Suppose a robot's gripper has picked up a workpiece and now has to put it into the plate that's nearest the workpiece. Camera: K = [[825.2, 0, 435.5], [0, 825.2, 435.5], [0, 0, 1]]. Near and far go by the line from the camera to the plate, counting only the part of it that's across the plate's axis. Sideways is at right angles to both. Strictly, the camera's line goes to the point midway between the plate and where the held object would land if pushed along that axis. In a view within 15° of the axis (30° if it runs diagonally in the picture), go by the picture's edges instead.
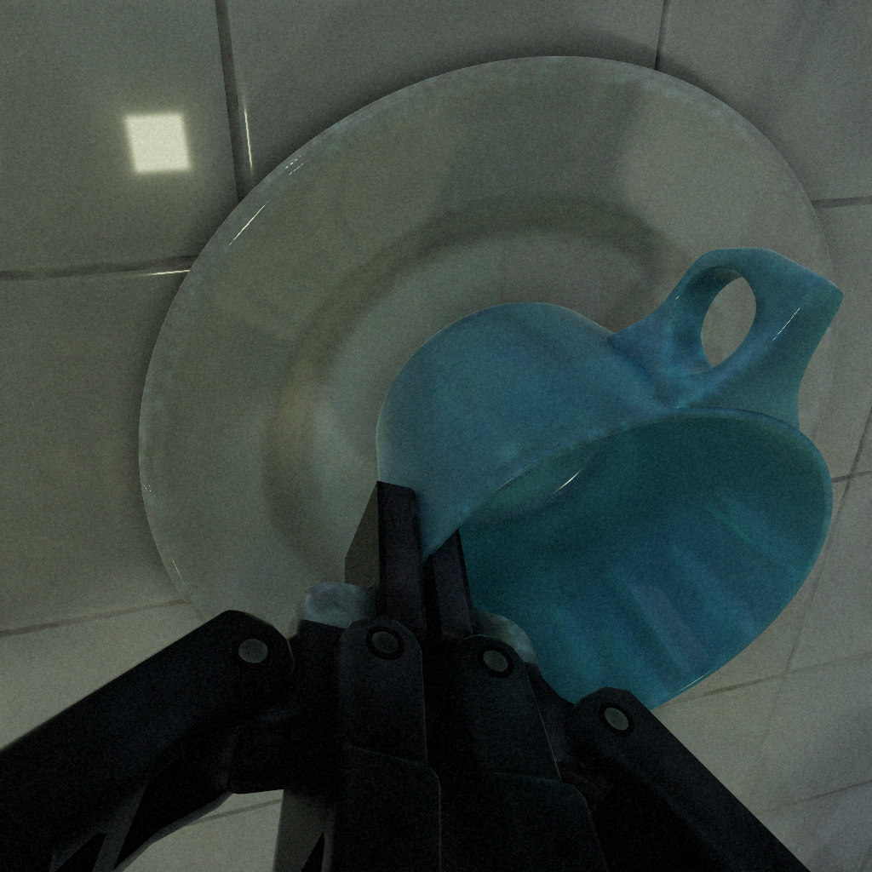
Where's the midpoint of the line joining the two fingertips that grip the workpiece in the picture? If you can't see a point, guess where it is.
x=399, y=525

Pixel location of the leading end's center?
x=501, y=415

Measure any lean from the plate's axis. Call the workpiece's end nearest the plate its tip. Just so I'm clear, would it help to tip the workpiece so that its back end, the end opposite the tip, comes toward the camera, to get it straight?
Yes

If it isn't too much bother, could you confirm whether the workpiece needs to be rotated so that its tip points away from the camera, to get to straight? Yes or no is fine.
Yes

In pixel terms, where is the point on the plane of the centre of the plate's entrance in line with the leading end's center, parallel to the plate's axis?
x=482, y=388

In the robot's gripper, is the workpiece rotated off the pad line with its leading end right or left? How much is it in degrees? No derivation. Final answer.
Left, 14.4°

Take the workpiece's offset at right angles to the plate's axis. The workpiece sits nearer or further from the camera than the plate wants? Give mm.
Nearer, 25.8 mm.

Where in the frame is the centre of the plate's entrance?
x=522, y=449

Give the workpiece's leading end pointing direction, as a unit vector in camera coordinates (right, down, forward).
[-0.31, -0.59, 0.75]
